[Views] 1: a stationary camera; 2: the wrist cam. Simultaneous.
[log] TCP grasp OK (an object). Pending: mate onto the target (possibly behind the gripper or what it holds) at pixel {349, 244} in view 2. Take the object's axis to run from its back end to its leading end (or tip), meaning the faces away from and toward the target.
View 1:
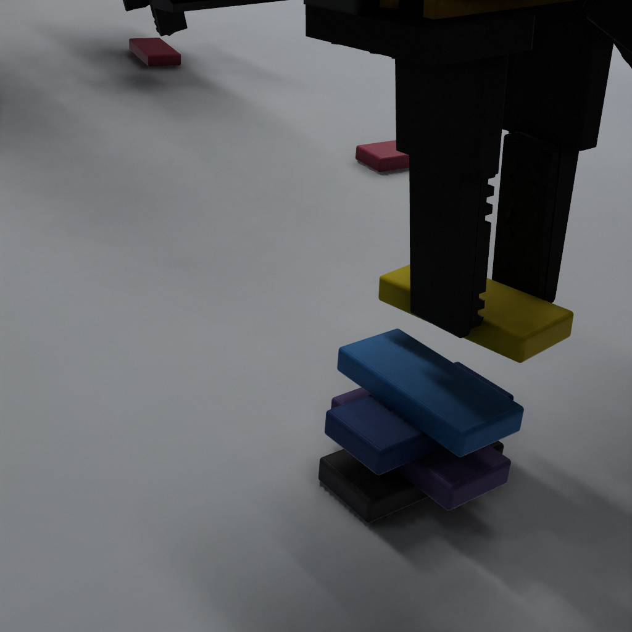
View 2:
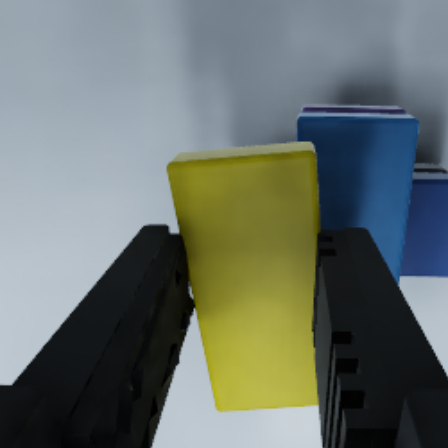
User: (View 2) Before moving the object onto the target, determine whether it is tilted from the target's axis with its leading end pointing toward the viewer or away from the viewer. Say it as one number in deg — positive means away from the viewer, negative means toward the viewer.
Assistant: -2.7
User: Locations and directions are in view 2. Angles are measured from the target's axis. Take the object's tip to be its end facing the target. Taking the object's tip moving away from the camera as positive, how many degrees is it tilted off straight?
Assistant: -2.7°
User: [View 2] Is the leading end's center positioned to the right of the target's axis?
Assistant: no
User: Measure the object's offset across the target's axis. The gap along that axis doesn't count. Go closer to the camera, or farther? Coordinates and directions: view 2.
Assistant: Closer.
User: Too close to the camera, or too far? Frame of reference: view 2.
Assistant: Too far.
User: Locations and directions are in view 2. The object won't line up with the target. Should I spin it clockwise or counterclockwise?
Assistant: Spin it 6.0° clockwise.
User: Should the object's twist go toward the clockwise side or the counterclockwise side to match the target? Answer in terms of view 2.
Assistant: clockwise
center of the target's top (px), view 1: (428, 375)
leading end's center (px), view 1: (470, 318)
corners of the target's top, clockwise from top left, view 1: (336, 346), (398, 325), (527, 406), (463, 434)
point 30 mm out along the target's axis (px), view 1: (444, 257)
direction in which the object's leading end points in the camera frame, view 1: [-0.02, 0.89, 0.45]
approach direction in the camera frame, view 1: [-0.06, 0.88, 0.47]
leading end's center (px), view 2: (260, 280)
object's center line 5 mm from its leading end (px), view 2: (259, 295)
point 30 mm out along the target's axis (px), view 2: (373, 338)
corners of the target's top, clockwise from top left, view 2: (295, 115), (422, 117), (392, 349), (290, 346)
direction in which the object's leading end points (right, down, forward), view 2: [0.00, -0.46, 0.89]
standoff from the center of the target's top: 0.0096 m
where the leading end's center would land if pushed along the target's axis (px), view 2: (264, 256)
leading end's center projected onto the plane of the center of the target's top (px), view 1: (465, 353)
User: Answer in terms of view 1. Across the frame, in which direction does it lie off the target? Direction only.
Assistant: right
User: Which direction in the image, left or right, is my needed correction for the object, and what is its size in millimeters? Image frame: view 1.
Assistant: Left, 7.9 mm
